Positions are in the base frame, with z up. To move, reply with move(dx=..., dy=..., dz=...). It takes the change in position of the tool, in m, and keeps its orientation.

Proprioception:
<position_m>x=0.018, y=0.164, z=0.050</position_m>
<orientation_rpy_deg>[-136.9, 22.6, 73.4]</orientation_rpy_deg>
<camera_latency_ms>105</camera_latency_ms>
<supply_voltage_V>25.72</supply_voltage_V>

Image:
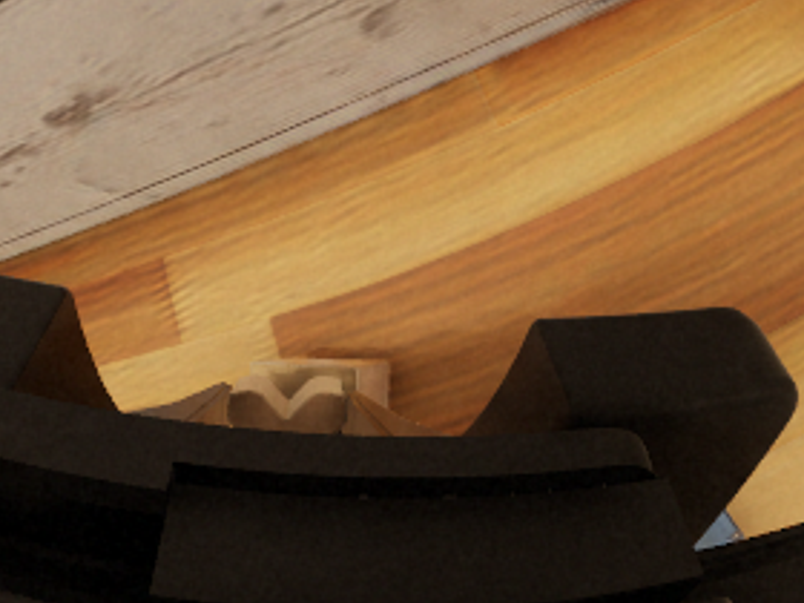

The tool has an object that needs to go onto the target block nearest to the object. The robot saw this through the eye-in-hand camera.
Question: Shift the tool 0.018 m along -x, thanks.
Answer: move(dx=-0.018, dy=0.000, dz=0.000)
